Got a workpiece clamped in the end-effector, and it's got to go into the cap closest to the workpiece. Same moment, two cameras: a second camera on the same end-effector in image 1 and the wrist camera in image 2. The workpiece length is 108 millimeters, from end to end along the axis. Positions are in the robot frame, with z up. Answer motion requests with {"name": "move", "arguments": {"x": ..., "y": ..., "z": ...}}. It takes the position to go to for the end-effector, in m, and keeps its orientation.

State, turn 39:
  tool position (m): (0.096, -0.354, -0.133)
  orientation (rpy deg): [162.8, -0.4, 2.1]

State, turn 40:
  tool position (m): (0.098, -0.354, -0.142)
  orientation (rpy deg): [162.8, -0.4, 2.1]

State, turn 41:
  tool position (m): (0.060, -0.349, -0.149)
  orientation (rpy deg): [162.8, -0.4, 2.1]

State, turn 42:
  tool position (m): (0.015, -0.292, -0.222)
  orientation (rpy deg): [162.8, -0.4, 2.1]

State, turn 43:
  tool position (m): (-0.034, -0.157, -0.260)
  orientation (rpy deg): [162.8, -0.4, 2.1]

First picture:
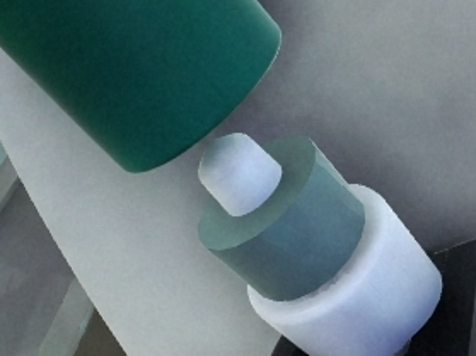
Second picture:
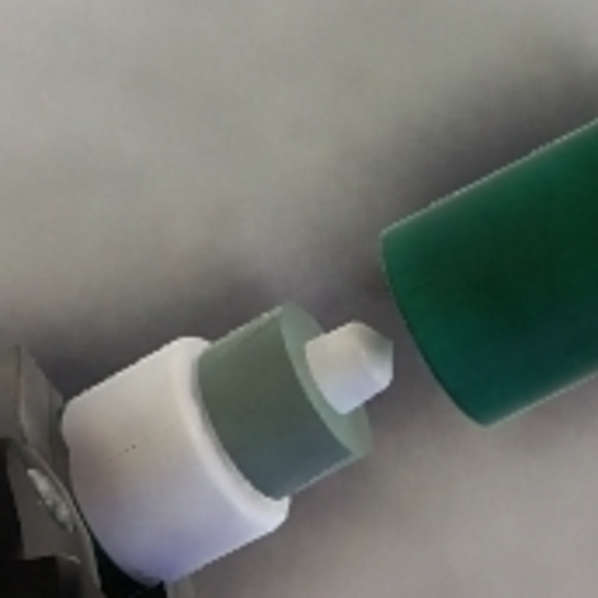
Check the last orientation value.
[162.8, -0.4, 2.1]

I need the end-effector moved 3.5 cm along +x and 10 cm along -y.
{"name": "move", "arguments": {"x": 0.001, "y": -0.257, "z": -0.260}}

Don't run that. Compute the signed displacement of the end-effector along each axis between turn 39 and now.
(-0.130, 0.197, -0.127)
